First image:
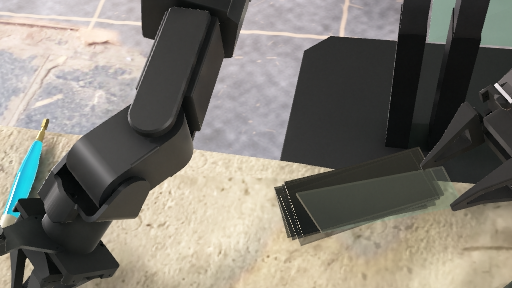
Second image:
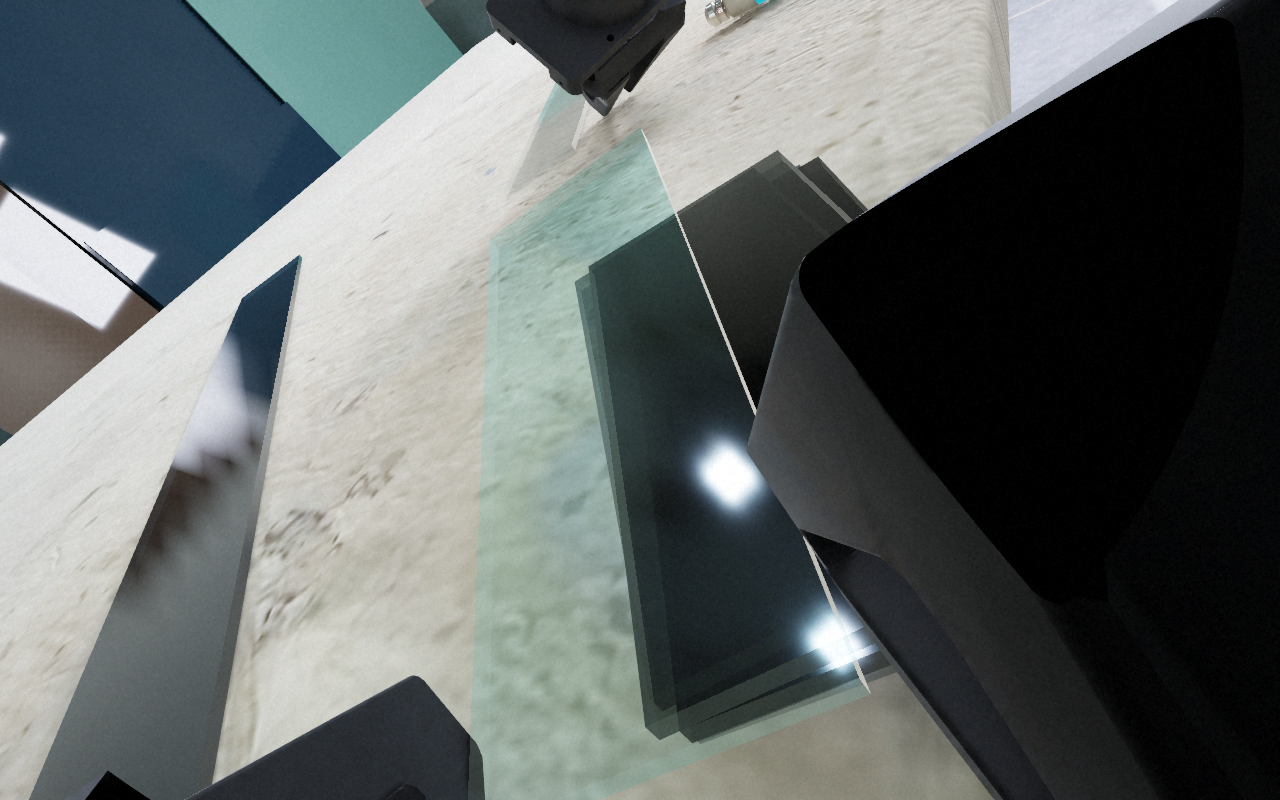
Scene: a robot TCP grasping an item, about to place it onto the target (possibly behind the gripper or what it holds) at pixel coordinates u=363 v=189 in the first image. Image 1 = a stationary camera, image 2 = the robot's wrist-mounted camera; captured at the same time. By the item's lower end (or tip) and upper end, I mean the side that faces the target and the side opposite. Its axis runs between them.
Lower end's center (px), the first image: (378, 200)
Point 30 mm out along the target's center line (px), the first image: (364, 173)
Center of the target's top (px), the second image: (736, 327)
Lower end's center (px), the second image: (598, 354)
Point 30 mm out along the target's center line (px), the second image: (664, 205)
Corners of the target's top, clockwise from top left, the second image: (587, 267), (778, 148), (1155, 496), (642, 732)
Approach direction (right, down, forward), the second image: [0.51, 0.70, 0.50]
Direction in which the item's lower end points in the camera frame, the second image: [0.48, 0.63, 0.61]
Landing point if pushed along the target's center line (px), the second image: (634, 402)
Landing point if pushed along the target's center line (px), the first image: (377, 207)

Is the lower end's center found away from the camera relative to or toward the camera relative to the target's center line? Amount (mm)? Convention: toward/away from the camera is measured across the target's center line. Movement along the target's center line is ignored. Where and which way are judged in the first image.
Toward, 19.9 mm

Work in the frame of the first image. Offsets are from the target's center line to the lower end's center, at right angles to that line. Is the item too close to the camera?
Yes.

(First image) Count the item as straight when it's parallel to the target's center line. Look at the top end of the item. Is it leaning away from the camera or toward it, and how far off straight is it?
Away from the camera, 4 degrees

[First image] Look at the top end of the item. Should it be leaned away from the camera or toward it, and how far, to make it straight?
Toward the camera, 4 degrees

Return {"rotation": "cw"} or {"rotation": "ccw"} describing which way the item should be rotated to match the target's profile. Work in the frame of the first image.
{"rotation": "ccw"}

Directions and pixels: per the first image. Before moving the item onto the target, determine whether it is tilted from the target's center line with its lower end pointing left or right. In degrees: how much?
Left, 6°
